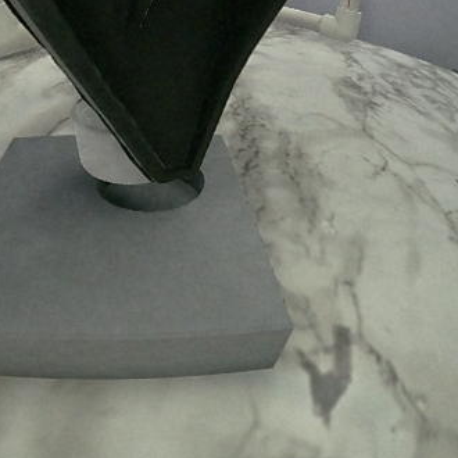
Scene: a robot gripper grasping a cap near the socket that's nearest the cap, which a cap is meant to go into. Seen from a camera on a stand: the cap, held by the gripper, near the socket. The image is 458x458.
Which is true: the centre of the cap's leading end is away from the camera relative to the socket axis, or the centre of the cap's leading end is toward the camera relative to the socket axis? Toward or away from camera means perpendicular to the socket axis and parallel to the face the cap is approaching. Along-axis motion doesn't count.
Toward
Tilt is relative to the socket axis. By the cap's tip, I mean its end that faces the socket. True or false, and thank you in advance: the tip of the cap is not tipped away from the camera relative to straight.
False
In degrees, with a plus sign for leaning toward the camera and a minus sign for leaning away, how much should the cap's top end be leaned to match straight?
-2°
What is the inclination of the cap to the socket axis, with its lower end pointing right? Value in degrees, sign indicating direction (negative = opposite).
3
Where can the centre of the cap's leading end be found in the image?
(135, 153)
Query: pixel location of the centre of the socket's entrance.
(149, 177)
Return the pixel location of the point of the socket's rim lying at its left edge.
(94, 177)
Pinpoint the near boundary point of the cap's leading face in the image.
(134, 186)
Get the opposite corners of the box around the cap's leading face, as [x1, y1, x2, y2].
[81, 128, 191, 186]
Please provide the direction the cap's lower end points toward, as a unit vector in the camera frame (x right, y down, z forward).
[-0.03, 0.74, 0.67]
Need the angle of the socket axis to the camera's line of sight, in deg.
57°
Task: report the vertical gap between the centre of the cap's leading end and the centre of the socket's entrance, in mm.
8.9 mm
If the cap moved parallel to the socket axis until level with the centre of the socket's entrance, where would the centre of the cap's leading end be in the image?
(136, 181)
